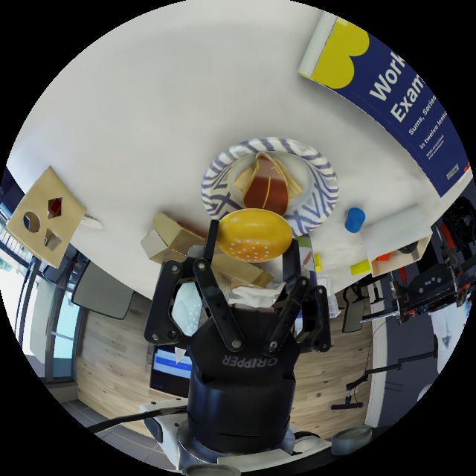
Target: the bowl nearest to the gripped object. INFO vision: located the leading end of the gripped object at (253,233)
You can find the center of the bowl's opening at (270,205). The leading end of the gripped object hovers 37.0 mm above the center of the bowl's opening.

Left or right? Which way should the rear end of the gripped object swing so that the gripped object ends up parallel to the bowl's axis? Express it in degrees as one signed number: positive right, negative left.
-1
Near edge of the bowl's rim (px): (271,150)
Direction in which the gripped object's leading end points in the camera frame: [0.08, -0.82, 0.57]
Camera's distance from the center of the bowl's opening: 18.2 cm
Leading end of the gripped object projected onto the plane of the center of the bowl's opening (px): (254,205)
